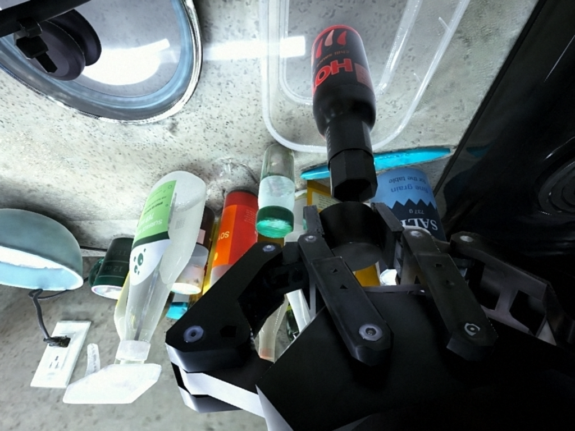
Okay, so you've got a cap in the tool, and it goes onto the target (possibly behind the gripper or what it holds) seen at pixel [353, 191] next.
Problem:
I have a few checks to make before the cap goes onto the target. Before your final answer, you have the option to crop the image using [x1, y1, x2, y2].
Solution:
[260, 140, 410, 290]
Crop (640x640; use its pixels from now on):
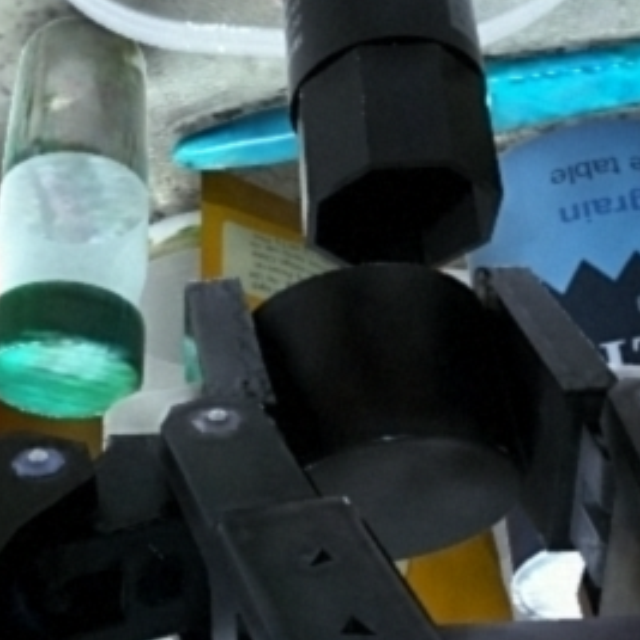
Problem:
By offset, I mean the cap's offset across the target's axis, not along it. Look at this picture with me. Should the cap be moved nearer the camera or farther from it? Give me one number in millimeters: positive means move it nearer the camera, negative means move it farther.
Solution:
-2.1 mm
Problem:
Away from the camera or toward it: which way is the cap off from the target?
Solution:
toward
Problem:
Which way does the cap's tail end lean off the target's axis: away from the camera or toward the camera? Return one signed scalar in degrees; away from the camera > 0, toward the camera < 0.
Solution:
-4
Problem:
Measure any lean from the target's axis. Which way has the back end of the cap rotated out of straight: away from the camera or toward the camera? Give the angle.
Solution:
Toward the camera, 4°
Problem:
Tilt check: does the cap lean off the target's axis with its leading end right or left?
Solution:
left
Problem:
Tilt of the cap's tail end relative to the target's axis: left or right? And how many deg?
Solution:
right, 5°
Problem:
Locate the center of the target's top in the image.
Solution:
(401, 221)
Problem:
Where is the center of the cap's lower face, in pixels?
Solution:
(355, 342)
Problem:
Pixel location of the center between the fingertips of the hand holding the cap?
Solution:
(351, 337)
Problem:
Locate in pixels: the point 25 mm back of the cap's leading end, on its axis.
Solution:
(388, 504)
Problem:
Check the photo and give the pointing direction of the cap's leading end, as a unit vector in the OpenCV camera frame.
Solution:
[-0.04, -0.79, 0.61]
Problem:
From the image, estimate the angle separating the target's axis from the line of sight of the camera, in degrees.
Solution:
54°
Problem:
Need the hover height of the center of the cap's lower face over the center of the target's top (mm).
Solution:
20.9 mm
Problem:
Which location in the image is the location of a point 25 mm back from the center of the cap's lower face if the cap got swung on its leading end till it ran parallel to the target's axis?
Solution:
(370, 512)
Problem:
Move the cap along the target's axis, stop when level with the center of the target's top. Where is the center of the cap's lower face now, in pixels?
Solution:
(345, 219)
